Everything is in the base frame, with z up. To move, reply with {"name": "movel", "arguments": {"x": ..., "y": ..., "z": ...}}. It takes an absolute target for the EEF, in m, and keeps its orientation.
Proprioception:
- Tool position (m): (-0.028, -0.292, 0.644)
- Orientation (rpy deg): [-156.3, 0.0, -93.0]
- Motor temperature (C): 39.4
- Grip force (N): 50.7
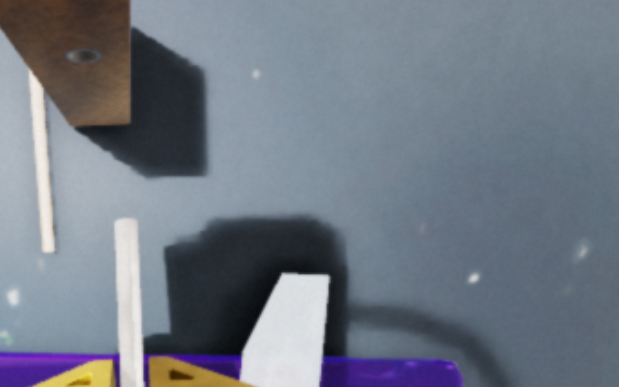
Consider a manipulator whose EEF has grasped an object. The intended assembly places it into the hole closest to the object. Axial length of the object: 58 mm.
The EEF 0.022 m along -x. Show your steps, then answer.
Now at (-0.028, -0.292, 0.644)
Move by (-0.022, 0.000, 0.000)
x: -0.028 - 0.022 = -0.050
y: -0.292 + 0.000 = -0.292
z: 0.644 + 0.000 = 0.644
Answer: {"name": "movel", "arguments": {"x": -0.050, "y": -0.292, "z": 0.644}}
